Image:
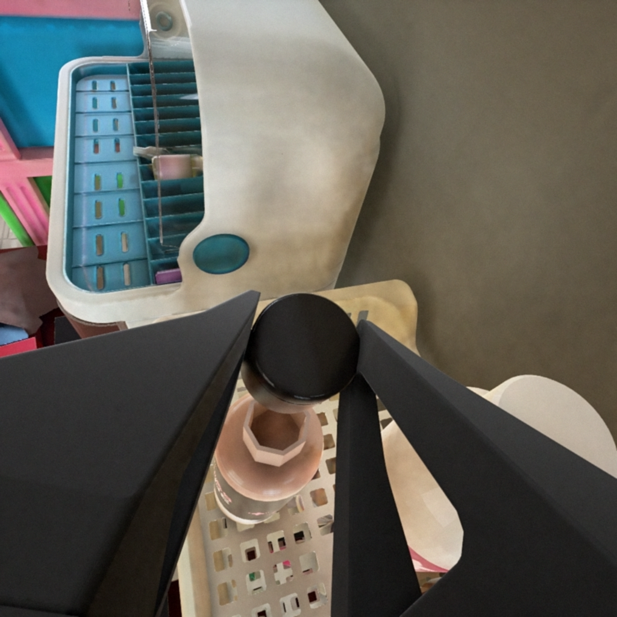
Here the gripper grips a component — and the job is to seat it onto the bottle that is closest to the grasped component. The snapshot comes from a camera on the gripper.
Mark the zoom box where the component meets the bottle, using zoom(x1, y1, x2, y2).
zoom(170, 260, 420, 510)
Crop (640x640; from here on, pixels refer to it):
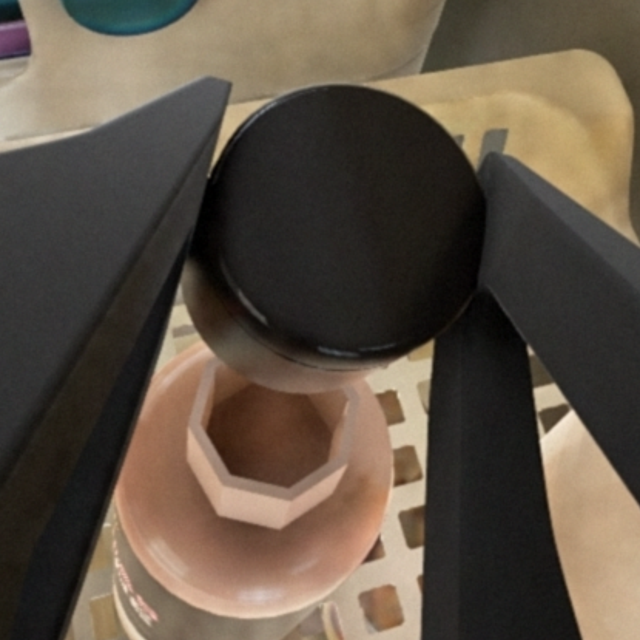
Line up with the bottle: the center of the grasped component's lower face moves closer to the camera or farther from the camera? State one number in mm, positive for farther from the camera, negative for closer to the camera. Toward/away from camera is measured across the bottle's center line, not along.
-7.3
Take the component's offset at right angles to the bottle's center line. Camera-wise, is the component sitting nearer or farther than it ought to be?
farther
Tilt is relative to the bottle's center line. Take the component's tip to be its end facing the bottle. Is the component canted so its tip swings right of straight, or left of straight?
Left
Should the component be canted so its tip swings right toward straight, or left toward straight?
Right
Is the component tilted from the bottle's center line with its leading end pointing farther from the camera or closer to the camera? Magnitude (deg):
farther, 10°
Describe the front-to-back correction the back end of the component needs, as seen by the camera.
Leaning away from the camera
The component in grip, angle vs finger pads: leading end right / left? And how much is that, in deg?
0°
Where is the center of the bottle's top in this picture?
[276, 411]
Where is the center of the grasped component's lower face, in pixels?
[304, 266]
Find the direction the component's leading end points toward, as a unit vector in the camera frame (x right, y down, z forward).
[-0.23, 0.38, 0.90]
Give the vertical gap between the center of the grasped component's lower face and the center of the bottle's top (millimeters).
26.6 mm
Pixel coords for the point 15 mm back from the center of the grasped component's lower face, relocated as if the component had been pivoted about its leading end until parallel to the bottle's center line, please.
[321, 197]
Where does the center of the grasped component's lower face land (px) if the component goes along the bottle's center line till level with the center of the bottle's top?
[283, 355]
